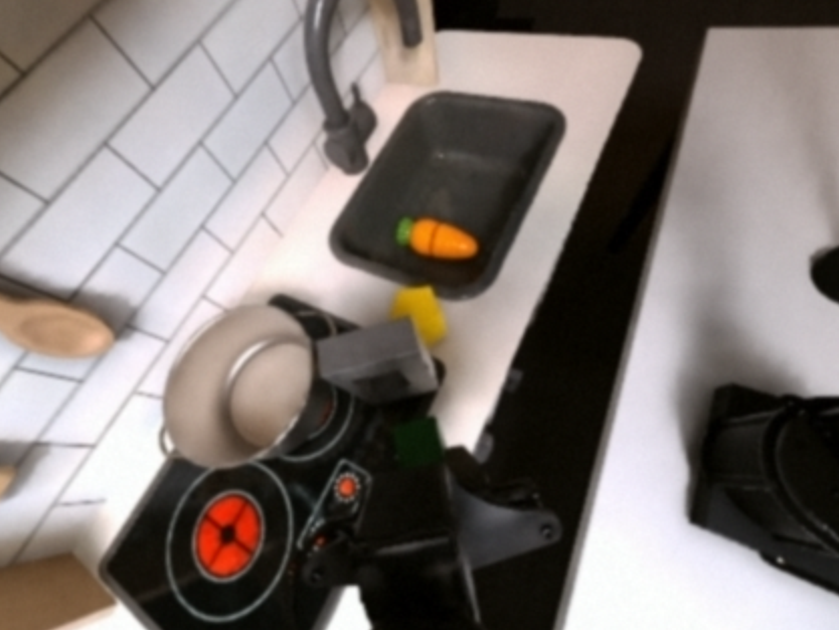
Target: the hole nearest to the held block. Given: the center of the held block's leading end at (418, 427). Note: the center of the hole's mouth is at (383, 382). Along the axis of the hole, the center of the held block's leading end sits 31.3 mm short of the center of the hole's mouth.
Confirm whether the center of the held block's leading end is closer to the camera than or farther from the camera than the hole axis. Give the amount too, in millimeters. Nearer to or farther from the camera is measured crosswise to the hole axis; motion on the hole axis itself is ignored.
Unclear from this view: probably between 10.0 mm closer and 9.0 mm farther. A closer look or another angle would help.
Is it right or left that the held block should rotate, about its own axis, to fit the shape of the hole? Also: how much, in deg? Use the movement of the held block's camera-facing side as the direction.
left, 1°
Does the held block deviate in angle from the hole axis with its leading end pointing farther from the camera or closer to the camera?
farther
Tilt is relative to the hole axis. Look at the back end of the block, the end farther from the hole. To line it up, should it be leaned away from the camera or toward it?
Away
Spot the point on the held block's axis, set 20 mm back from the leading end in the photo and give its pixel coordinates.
(425, 459)
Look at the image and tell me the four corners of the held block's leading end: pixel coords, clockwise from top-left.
(391, 426), (434, 415), (441, 427), (406, 436)
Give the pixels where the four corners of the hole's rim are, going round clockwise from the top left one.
(350, 380), (397, 368), (411, 384), (372, 394)
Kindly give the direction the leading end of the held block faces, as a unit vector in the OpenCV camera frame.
[-0.20, -0.87, 0.45]
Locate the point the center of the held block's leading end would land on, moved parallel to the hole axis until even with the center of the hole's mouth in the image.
(409, 380)
